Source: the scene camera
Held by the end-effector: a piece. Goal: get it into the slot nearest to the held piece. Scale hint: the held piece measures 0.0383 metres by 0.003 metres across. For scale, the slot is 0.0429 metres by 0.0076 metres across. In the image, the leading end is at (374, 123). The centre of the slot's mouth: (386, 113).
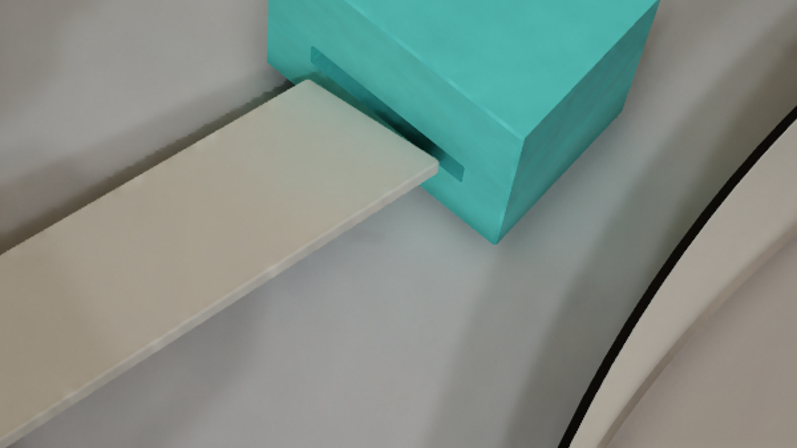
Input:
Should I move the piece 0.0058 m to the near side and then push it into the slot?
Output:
Not yet. That move goes the wrong way. Tilt the piece's tail end 11° toward the bottom of the picture and 14° to the far side, pivoting on its leading end. Roll it 17° clockwise, as seen from its tail end. Move the piece 0.0058 m to the far side. Then slide it straight in.
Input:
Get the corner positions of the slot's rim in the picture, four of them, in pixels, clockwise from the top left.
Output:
(311, 44), (464, 167), (461, 183), (310, 61)
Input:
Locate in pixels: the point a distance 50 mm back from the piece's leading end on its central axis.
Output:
(195, 230)
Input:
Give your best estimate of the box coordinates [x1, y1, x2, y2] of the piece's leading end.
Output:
[310, 75, 441, 172]
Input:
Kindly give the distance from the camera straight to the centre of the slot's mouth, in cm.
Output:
47.4 cm
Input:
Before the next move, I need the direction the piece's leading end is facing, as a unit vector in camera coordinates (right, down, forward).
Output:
[0.69, -0.44, 0.58]
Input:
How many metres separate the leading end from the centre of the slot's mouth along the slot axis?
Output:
0.0058 m
